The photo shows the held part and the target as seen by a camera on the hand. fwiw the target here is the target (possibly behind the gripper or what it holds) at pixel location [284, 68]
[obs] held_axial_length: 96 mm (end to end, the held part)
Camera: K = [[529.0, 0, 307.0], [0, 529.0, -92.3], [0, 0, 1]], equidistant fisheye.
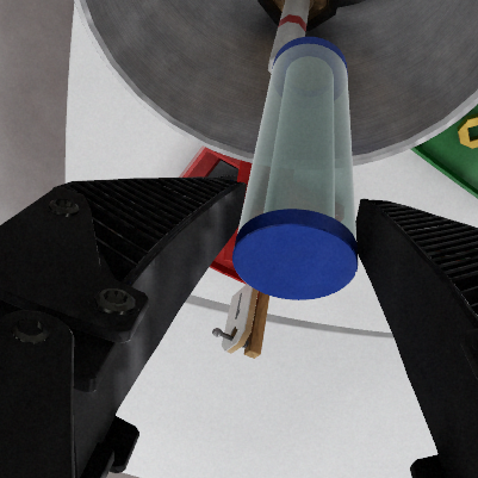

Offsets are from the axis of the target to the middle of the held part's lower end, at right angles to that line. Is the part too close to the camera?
Yes.
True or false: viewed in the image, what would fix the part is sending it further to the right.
False
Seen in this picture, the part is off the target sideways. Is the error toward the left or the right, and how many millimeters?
Toward the right, 9.8 mm
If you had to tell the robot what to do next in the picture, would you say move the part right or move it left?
I'd say move it left.
